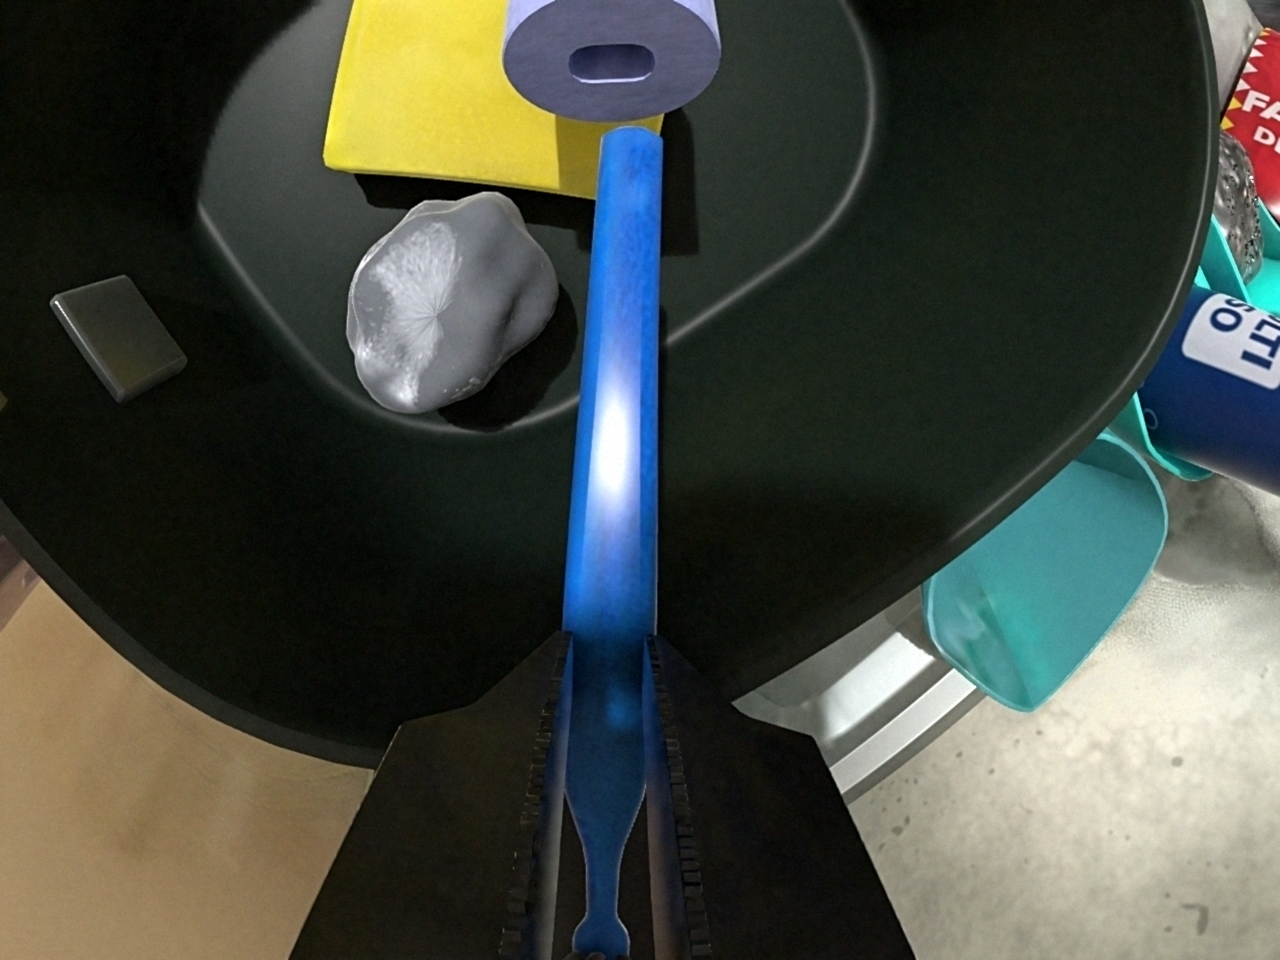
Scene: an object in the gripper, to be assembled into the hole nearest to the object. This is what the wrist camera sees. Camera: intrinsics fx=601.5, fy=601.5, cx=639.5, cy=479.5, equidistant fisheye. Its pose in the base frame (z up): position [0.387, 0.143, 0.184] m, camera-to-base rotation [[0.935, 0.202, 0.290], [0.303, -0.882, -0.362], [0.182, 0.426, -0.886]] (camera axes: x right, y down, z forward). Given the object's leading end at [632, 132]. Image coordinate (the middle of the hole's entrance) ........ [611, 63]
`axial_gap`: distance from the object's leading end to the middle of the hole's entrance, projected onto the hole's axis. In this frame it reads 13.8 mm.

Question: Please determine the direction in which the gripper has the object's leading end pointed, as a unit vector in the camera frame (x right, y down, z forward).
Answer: [0.04, -1.00, -0.04]
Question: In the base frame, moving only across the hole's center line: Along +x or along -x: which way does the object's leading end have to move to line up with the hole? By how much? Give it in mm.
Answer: 3 mm -x
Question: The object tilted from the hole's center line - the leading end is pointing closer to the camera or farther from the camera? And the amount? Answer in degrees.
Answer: 4° closer
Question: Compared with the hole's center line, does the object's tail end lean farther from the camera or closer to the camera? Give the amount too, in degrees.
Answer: 4° farther
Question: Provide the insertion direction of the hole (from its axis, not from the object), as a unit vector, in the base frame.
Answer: [-0.23, 0.86, -0.47]
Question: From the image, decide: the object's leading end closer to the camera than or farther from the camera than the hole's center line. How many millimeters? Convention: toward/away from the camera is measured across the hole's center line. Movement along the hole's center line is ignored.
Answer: 1 mm farther
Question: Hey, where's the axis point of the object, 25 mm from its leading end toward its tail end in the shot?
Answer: [624, 289]
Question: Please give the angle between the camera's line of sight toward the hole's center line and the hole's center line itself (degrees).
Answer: 48
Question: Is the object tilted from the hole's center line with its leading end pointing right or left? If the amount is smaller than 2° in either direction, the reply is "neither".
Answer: right
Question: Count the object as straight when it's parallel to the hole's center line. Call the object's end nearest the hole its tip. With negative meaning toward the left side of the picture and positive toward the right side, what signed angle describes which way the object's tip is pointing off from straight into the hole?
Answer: +4°
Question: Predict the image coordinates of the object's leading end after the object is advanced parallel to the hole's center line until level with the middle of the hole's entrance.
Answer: [629, 65]
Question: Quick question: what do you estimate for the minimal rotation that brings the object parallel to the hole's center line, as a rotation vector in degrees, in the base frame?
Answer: [-5, 0, 3]
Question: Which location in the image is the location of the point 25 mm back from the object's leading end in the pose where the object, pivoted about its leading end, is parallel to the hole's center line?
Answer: [638, 285]
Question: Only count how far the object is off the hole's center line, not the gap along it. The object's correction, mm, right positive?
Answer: -3 mm
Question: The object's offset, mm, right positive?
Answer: 3 mm
